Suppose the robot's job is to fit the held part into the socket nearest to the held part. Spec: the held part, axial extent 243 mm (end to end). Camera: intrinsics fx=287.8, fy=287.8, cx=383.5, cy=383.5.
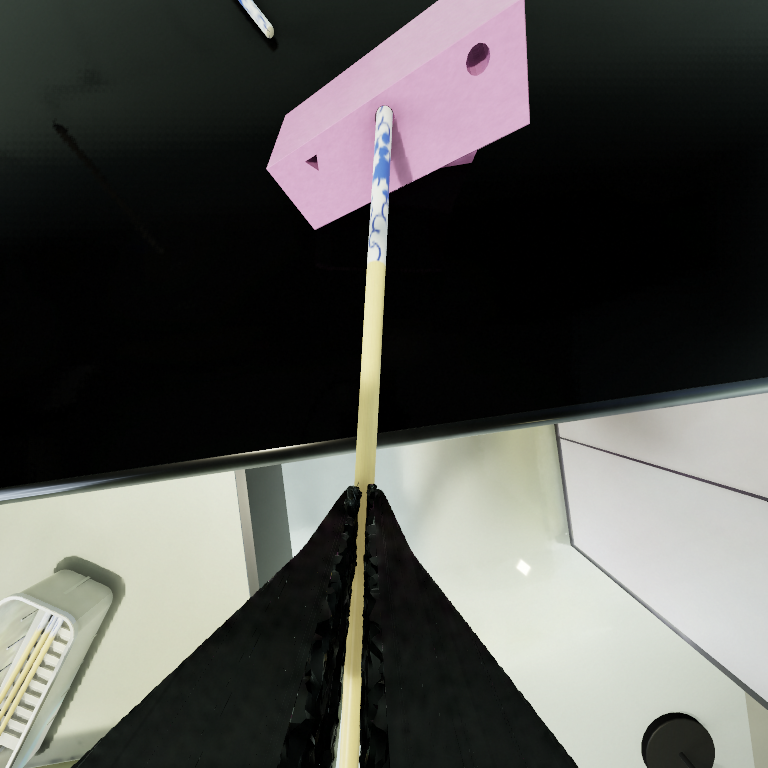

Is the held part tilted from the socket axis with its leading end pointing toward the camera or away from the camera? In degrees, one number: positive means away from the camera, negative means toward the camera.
-12.6

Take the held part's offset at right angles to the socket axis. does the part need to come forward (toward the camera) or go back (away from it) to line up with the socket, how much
back, 2 mm
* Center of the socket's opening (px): (384,118)
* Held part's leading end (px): (384,113)
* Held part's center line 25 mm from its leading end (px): (382,160)
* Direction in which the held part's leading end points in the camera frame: [0.04, -0.98, 0.21]
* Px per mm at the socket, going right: 2.3
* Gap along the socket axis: 1 mm
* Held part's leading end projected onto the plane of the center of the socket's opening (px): (384,112)
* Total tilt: 12.7°
